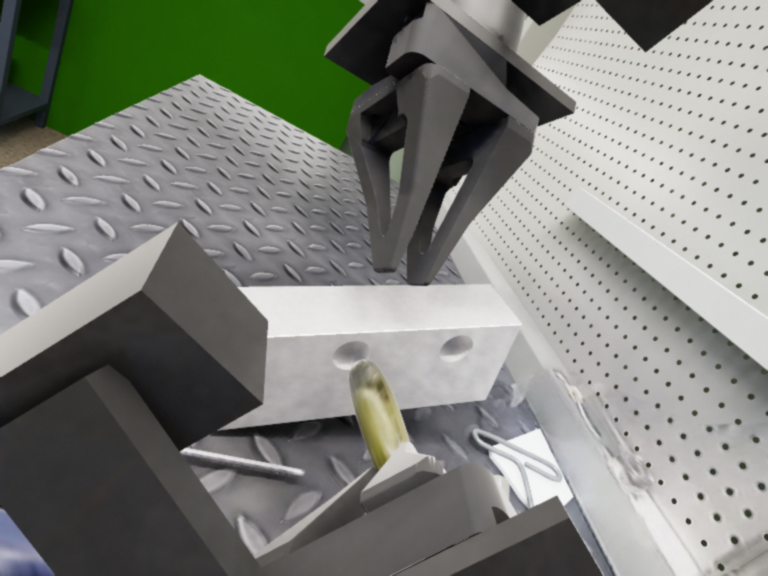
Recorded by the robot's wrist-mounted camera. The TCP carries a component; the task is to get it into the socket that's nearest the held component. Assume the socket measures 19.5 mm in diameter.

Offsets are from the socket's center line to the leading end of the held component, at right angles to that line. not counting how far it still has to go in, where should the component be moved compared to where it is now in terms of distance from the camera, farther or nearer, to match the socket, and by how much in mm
farther, 5.2 mm

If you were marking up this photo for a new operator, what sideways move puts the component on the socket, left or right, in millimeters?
Left, 2.8 mm

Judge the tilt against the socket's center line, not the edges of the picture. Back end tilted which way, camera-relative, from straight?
Away from the camera.
